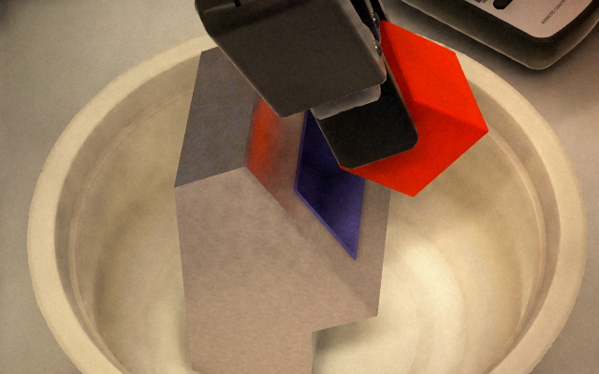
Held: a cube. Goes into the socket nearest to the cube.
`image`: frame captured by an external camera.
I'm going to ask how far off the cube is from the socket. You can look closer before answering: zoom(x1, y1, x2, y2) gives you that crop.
zoom(229, 4, 599, 374)
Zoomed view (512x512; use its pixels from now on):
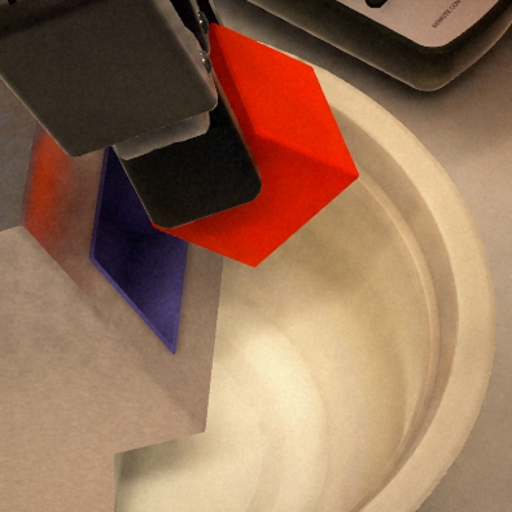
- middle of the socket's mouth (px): (141, 242)
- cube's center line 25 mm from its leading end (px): (272, 113)
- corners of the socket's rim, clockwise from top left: (110, 138), (185, 229), (172, 346), (93, 257)
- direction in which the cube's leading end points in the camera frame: [-0.66, 0.59, 0.47]
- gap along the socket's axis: 1.3 cm
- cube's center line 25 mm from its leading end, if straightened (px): (297, 158)
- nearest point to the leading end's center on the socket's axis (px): (199, 226)
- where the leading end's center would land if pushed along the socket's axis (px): (125, 208)
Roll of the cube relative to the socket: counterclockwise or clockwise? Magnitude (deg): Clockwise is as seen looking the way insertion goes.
counterclockwise, 15 degrees
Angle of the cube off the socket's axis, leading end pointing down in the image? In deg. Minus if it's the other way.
23
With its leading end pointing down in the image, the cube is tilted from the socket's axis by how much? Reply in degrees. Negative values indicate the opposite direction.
23
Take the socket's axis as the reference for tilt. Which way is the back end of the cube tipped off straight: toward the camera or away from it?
The back end is tipped toward the camera.
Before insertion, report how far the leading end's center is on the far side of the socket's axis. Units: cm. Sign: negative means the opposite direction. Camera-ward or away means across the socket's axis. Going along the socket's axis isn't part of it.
-0.2
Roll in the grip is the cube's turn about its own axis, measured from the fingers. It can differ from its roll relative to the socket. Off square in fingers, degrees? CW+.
-13°
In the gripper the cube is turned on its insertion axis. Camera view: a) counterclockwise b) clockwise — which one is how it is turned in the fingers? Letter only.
a
